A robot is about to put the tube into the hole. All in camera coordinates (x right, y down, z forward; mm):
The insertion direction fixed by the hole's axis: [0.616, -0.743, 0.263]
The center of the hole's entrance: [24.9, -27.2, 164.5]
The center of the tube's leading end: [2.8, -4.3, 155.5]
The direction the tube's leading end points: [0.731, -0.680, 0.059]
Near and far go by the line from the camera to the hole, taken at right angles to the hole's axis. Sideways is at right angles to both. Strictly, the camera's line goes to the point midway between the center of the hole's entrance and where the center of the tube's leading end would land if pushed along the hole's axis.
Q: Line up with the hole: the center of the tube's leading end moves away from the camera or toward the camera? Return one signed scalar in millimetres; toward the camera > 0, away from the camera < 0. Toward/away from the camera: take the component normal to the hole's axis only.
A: -0.3
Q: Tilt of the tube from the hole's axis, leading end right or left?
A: Right
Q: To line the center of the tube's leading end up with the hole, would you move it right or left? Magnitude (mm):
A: Right, 2.4 mm
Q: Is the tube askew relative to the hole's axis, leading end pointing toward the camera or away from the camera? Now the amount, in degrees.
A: Toward, 12 deg
